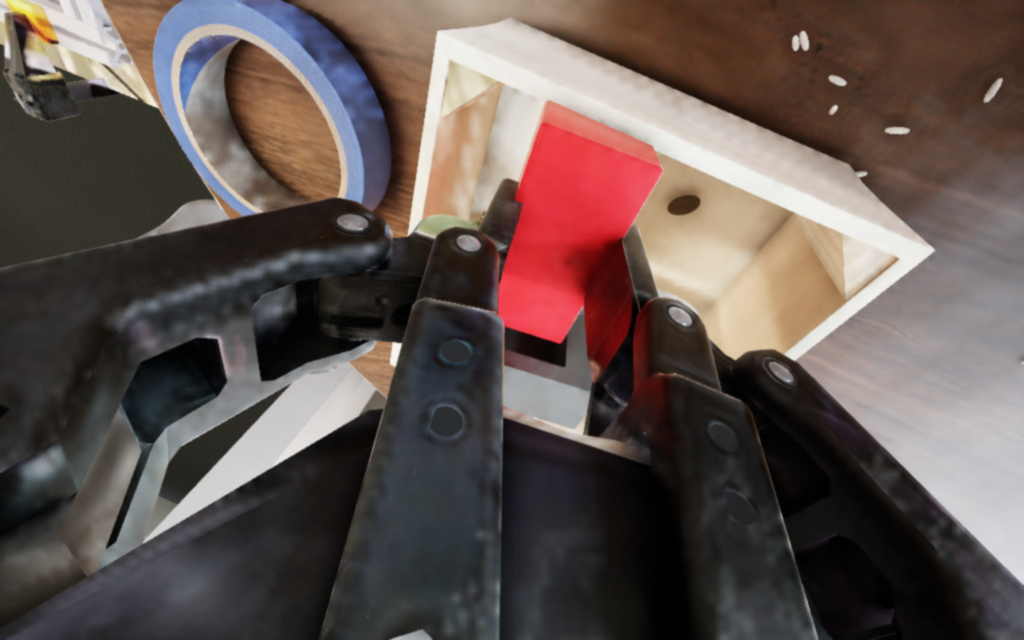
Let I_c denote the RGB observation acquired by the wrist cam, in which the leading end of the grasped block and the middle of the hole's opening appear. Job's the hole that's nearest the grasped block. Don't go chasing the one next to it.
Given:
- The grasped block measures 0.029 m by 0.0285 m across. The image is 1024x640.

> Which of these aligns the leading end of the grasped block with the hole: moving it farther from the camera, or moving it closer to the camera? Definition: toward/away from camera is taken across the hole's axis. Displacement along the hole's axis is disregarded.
Closer
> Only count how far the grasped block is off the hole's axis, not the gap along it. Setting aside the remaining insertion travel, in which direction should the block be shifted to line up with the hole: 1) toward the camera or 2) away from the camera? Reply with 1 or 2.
1
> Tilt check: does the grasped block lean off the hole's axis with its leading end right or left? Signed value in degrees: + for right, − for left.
-1
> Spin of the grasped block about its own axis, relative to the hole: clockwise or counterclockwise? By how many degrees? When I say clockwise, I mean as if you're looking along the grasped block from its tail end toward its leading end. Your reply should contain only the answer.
Counterclockwise, 1°
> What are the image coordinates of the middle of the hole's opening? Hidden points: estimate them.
(525,321)
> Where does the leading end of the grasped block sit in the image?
(522,303)
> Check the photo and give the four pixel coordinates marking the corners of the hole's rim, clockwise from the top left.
(489,281), (568,307), (565,368), (472,338)
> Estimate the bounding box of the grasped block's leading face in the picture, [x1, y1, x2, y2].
[474, 266, 563, 345]
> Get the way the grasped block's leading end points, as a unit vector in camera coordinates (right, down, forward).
[-0.30, 0.68, 0.66]
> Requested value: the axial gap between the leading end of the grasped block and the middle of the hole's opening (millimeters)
3.8 mm
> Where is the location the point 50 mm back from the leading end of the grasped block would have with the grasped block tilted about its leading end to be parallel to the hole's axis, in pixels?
(582,163)
